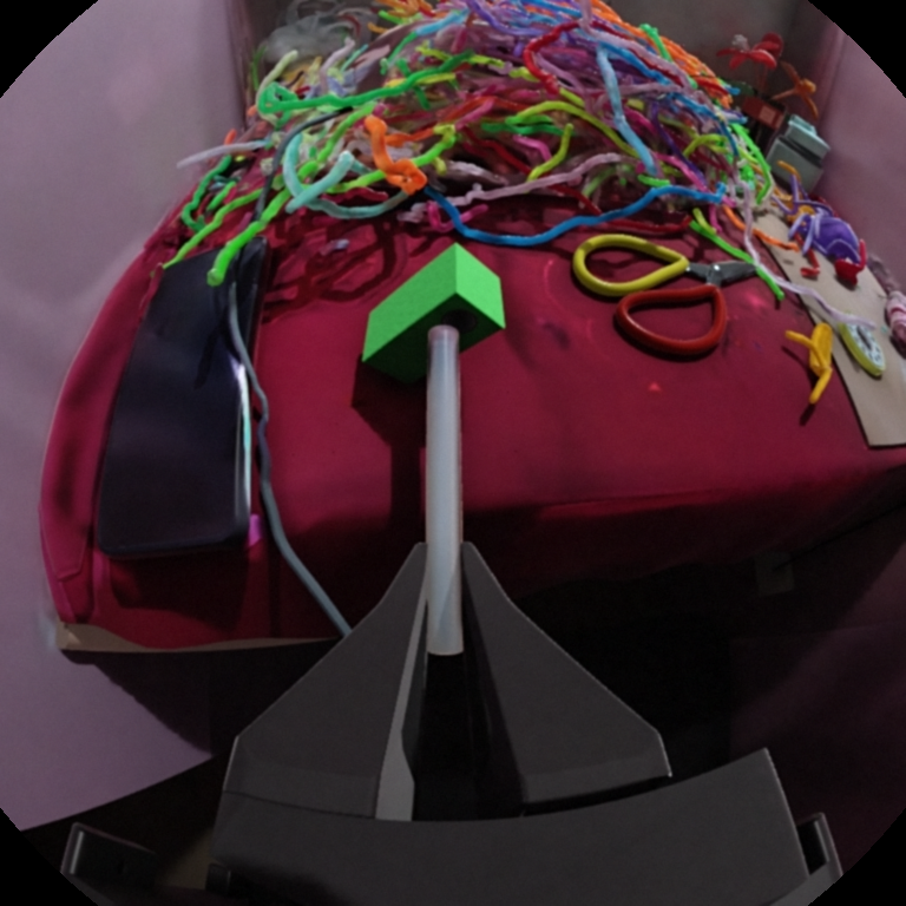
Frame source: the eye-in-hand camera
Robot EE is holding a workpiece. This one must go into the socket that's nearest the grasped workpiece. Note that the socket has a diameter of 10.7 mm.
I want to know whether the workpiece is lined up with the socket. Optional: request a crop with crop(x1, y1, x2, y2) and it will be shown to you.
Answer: crop(390, 290, 540, 440)
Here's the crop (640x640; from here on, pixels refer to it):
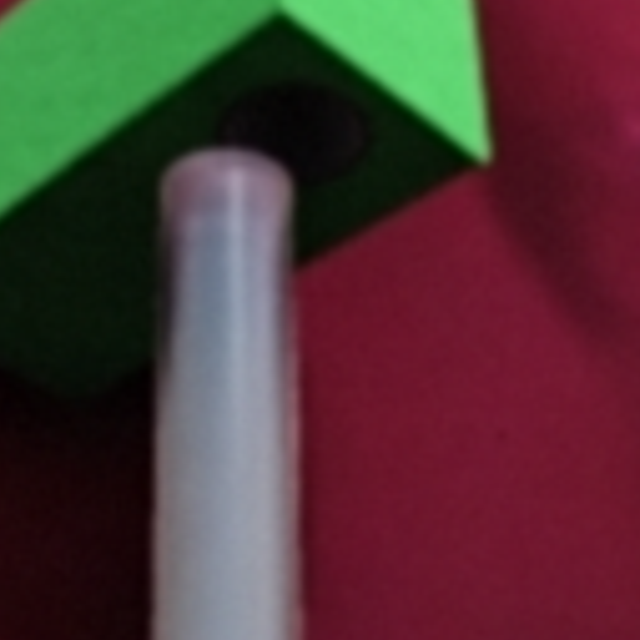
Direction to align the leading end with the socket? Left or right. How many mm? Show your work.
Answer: Leading end at x=226, y=186, socket at x=293, y=136
Gap along the axis ≈ 3.8 mm
Pushed straight in, it lands at x=226, y=150
Its miss has a component of 66.9 px left
Scale that way ≈ 12.76 px/mm
Offset = 66.9 / 12.76 = 5.2 mm
Final answer: 5.2 mm right
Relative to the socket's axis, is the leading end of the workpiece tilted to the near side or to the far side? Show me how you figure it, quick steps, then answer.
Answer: Leading end at x=226, y=186
30 mm back along its center line: x=226, y=541
If it were straight, that would be at x=221, y=519
The difference has a component of 24.9 px to the far side
At about 7.14 px/mm, that's 24.9 / 7.14 = 3.5 mm
Its tail end leans asin(3.5 / 30) = 7° that way, so its leading end points to the near side
Final answer: near side
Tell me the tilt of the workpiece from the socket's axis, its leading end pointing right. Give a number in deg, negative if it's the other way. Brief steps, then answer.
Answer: Leading end at x=226, y=186
30 mm back along its center line: x=226, y=541
If it were straight, that would be at x=221, y=519
The difference has a component of 3.8 px right
At about 14.46 px/mm, that's 3.8 / 14.46 = 0.3 mm
Its tail end leans asin(0.3 / 30) = 1° that way, so its leading end points left
Final answer: -1
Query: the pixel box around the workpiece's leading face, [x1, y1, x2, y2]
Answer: [161, 149, 290, 221]
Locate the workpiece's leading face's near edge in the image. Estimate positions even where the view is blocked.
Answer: x=224, y=149
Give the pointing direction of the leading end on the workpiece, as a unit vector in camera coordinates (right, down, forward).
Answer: [-0.01, -0.95, 0.30]
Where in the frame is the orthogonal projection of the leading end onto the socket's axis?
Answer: x=294, y=172
